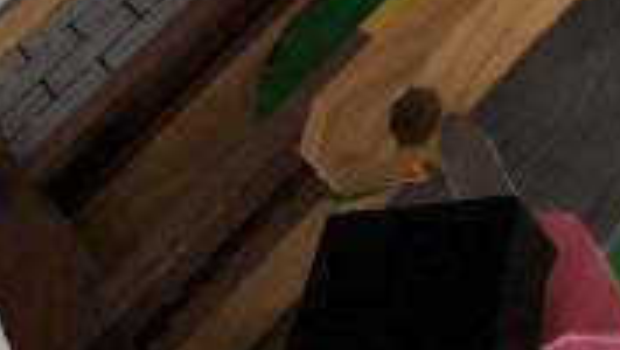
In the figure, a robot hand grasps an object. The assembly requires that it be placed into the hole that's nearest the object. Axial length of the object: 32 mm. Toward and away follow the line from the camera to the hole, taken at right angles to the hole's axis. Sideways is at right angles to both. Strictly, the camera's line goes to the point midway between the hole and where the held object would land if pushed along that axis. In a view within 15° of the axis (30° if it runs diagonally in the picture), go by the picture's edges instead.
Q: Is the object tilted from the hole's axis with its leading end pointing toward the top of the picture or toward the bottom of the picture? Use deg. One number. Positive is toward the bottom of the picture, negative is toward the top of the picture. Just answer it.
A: -22
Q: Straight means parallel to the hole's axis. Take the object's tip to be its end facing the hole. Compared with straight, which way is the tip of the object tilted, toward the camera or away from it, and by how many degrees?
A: Away from the camera, 6°
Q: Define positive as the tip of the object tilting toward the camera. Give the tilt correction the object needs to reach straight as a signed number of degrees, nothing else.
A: 6
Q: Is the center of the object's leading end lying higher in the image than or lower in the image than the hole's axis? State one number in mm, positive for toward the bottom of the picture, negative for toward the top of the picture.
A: -1.7
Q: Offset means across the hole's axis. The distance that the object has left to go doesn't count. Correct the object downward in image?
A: Yes
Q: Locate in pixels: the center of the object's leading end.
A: (451, 120)
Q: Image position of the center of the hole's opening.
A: (416, 116)
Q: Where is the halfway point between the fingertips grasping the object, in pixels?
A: (490, 272)
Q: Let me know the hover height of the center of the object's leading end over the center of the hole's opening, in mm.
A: 4.2 mm
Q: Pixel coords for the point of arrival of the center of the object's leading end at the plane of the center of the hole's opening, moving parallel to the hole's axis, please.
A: (427, 104)
